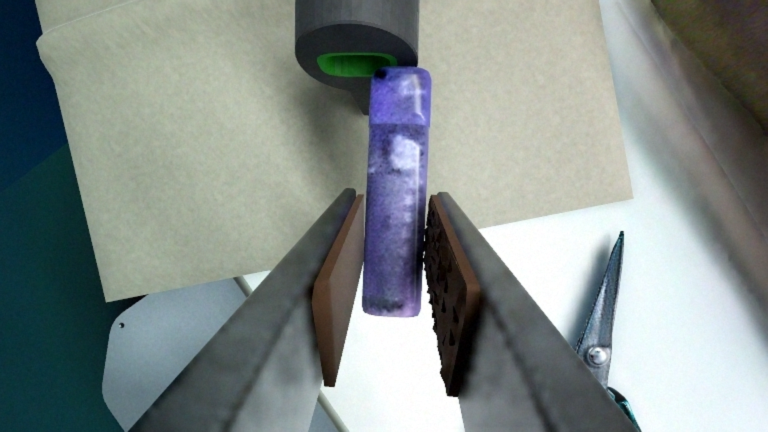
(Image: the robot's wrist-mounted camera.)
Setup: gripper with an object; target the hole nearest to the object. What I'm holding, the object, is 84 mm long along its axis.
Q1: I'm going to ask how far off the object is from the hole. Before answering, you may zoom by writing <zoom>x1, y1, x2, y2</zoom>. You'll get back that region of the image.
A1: <zoom>260, 0, 580, 320</zoom>
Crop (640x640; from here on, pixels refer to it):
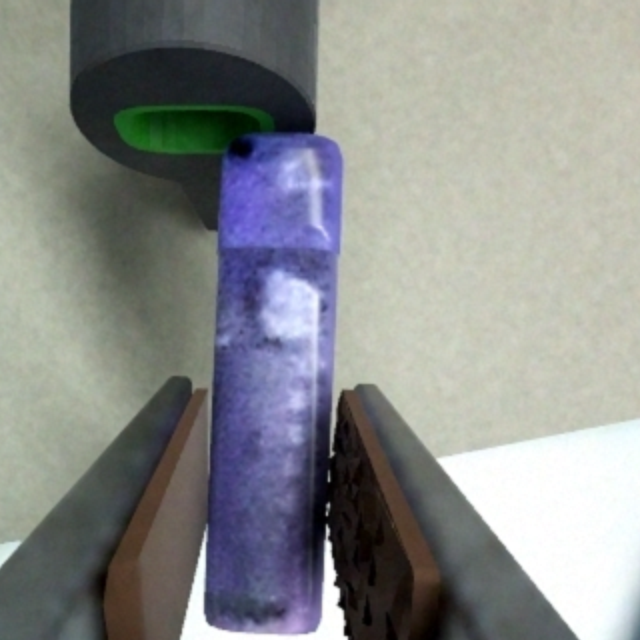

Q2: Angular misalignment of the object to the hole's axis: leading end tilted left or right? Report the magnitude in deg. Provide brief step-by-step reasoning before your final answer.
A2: Leading end at (283, 146)
50 mm back along its center line: (270, 434)
If it were straight, that would be at (276, 434)
The difference has a component of 5.8 px left
At about 5.67 px/mm, that's 5.8 / 5.67 = 1.0 mm
Its tail end leans asin(1.0 / 50) = 1° that way, so its leading end points right
Answer: 1° right

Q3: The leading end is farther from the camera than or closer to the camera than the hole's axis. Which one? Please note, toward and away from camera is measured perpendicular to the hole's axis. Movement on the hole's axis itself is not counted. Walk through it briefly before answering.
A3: Leading end at (283, 146), hole at (195, 131)
Gap along the axis ≈ 1.0 mm
Pushed straight in, it lands at (283, 140)
Its miss has a component of 5.9 px farther from the camera
Scale that way ≈ 3.18 px/mm
Offset = 5.9 / 3.18 = 1.9 mm
Answer: Farther

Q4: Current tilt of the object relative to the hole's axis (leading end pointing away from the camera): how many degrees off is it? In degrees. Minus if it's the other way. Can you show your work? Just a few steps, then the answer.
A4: If it were straight, the object would be seen about 63° from end-on
It's seen about 62° from end-on
Its tail end leans 63 - 62 = 1° closer to the camera, so its leading end points farther from the camera
Answer: 1

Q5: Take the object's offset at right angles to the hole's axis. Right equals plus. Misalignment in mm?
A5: 14.9 mm

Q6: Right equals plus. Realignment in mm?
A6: -14.9 mm

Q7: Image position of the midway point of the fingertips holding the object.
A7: (269, 456)

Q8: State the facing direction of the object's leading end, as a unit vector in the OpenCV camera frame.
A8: [0.04, -1.00, -0.03]
